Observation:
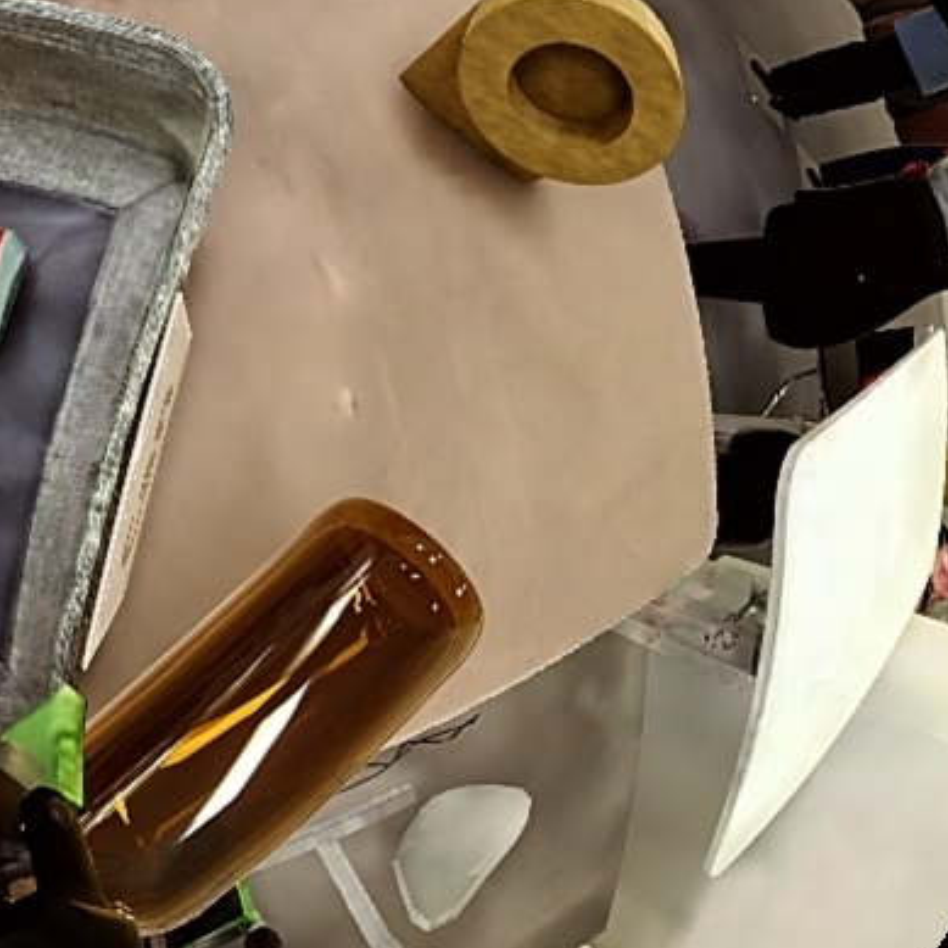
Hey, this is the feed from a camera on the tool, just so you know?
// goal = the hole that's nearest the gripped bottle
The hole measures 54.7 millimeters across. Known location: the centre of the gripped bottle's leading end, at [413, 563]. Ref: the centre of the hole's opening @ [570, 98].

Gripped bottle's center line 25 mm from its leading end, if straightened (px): [377, 654]
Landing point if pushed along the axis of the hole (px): [539, 104]
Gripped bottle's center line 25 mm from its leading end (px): [347, 632]
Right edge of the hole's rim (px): [632, 115]
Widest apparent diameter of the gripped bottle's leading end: 185 px
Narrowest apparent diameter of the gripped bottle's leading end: 66 px
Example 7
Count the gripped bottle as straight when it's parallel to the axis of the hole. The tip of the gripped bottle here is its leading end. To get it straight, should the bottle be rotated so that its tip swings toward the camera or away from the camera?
Toward the camera
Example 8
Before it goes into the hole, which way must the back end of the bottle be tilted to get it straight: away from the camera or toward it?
The back end must be tilted 12° away from the camera.
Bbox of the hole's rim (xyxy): [506, 42, 633, 148]
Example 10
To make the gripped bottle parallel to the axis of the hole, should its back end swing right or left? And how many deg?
21 deg right
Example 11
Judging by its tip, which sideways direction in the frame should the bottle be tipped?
Left
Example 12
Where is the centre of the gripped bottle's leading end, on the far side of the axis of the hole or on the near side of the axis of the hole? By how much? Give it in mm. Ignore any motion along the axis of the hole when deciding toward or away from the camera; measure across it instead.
7.4 mm to the far side
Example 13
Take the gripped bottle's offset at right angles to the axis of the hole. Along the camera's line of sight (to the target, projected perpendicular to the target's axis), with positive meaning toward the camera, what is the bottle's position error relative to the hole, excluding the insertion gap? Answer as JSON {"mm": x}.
{"mm": -7.4}
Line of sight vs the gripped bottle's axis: 70 deg
